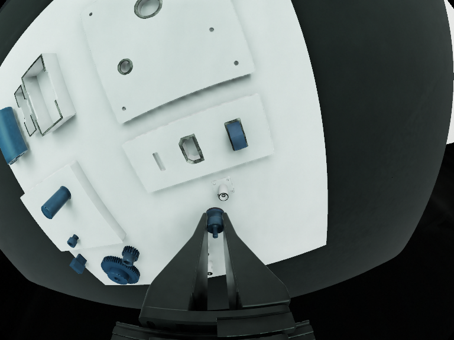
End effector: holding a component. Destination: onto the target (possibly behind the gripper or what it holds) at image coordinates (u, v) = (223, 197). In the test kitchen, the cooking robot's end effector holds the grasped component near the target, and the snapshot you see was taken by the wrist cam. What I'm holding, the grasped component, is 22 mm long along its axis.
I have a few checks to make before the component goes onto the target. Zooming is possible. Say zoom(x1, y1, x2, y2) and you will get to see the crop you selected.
zoom(150, 160, 250, 260)
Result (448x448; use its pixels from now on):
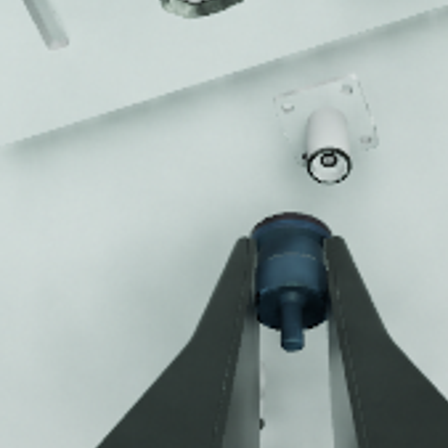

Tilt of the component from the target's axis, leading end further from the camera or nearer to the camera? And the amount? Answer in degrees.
nearer, 9°

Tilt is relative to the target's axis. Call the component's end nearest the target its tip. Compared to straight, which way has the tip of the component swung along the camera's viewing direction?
Toward the camera

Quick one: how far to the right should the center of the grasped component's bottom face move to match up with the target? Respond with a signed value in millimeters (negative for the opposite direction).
7.0

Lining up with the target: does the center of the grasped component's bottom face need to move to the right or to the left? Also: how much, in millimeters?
right, 7.0 mm

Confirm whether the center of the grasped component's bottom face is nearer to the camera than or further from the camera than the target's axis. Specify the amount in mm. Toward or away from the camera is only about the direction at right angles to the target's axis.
further, 0.6 mm

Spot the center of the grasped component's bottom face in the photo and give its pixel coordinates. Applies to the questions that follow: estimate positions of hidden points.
x=291, y=239

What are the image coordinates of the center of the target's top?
x=329, y=167

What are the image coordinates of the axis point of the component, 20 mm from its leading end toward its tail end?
x=292, y=337

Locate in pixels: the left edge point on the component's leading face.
x=248, y=239

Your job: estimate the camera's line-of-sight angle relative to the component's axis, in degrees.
49°

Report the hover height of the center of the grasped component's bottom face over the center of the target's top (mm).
19.7 mm

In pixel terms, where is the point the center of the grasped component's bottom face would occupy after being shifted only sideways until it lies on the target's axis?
x=332, y=235

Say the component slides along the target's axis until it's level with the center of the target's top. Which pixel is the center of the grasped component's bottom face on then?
x=291, y=170
